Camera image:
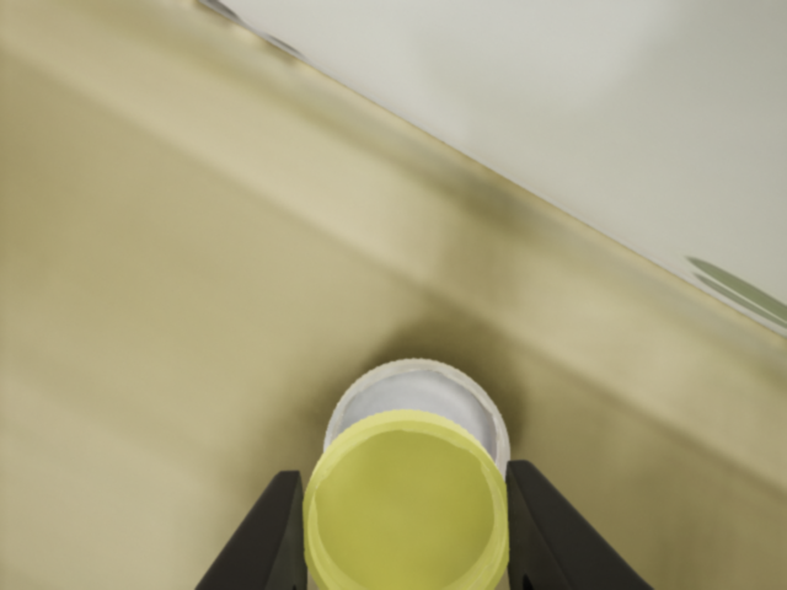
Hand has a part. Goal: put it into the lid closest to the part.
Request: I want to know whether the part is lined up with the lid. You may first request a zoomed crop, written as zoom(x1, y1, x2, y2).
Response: zoom(170, 180, 570, 580)
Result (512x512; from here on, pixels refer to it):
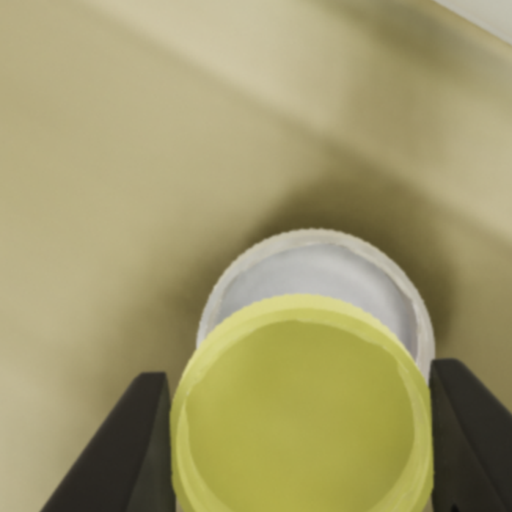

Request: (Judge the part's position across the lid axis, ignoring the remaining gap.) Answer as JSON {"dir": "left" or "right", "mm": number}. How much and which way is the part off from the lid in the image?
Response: {"dir": "left", "mm": 4.1}

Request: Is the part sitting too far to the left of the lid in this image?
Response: Yes

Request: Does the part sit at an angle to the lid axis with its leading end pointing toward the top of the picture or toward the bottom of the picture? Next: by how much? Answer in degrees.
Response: 0°

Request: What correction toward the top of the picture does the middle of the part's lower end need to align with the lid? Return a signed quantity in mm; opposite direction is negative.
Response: -4.3
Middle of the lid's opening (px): (315, 354)
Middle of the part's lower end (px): (300, 415)
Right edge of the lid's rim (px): (429, 354)
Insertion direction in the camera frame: [-0.02, -0.04, 1.00]
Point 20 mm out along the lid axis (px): (322, 387)
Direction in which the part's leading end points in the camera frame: [-0.01, -0.03, 1.00]
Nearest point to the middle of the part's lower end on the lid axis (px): (335, 451)
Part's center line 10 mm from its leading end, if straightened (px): (303, 443)
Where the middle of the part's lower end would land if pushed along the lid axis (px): (291, 328)
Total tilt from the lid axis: 0°
